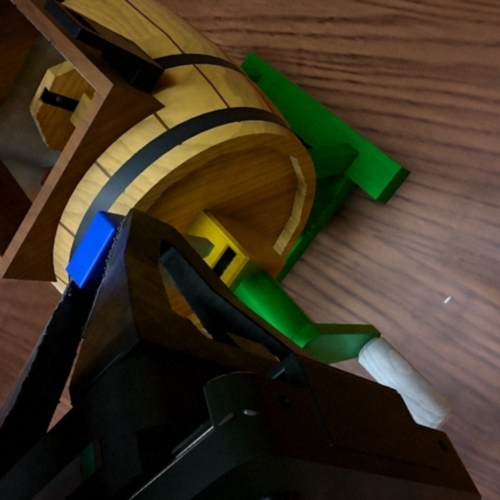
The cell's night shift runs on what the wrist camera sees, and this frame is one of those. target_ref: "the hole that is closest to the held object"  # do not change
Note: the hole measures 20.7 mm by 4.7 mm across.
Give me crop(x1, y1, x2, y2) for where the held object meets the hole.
crop(50, 160, 290, 400)
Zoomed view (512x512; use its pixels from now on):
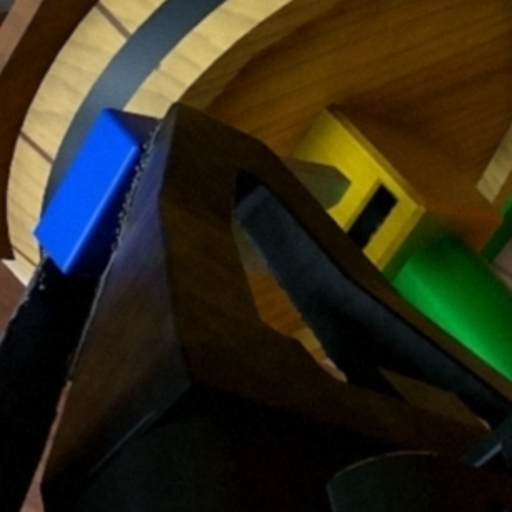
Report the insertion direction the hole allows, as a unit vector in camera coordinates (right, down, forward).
[0.57, 0.10, 0.82]
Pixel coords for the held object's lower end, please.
(321, 222)
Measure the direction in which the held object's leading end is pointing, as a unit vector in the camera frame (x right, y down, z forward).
[0.56, 0.10, 0.82]
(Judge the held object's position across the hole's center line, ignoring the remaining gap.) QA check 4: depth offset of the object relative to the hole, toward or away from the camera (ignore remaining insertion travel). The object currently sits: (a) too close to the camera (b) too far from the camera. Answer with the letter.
a
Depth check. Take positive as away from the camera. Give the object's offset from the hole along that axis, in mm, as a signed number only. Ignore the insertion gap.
-4.5
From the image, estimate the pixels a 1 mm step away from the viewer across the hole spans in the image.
4.4
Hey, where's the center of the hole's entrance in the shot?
(354, 236)
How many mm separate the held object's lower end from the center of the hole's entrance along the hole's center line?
15.2 mm
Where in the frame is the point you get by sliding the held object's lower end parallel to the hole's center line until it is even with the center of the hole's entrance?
(375, 229)
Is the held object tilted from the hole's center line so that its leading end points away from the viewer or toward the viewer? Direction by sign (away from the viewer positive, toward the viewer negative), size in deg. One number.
0
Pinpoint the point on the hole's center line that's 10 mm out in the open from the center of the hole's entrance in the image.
(319, 232)
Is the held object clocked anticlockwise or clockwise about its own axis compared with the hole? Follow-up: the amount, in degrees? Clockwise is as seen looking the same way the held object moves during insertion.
anticlockwise, 3°
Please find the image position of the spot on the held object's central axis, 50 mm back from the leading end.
(86, 191)
